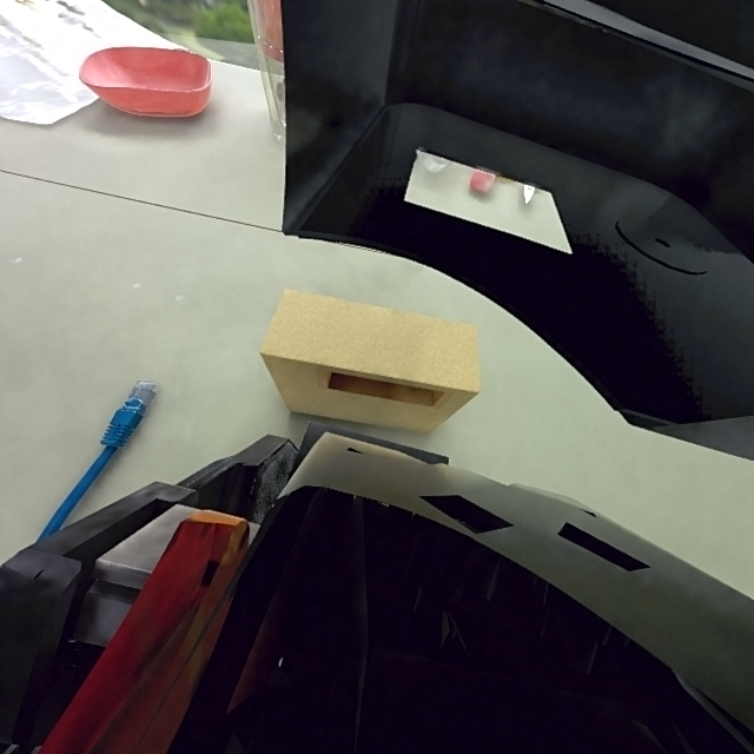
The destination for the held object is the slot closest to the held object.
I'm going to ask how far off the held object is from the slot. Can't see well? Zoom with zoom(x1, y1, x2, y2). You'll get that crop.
zoom(230, 290, 490, 550)
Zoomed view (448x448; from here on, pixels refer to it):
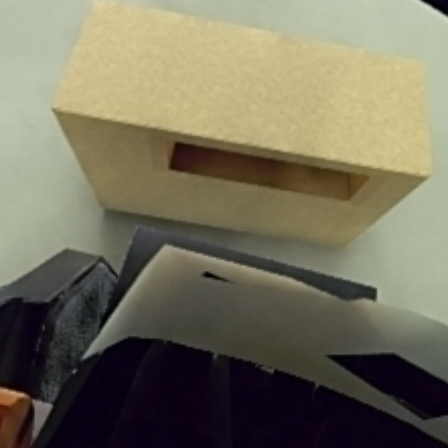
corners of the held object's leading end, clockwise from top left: (136,223), (378,287), (348,305), (139,250)
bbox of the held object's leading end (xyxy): [136, 223, 378, 305]
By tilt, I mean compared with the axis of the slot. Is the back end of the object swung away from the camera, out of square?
No
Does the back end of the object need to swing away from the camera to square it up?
Yes
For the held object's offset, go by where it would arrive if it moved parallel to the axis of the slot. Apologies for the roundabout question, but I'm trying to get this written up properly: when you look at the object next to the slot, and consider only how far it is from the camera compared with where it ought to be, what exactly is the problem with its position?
It's too close to the camera
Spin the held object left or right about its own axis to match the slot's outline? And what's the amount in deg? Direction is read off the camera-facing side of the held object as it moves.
2 deg left
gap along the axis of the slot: 29.9 mm
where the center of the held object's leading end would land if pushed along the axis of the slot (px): (266,158)
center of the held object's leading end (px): (251,268)
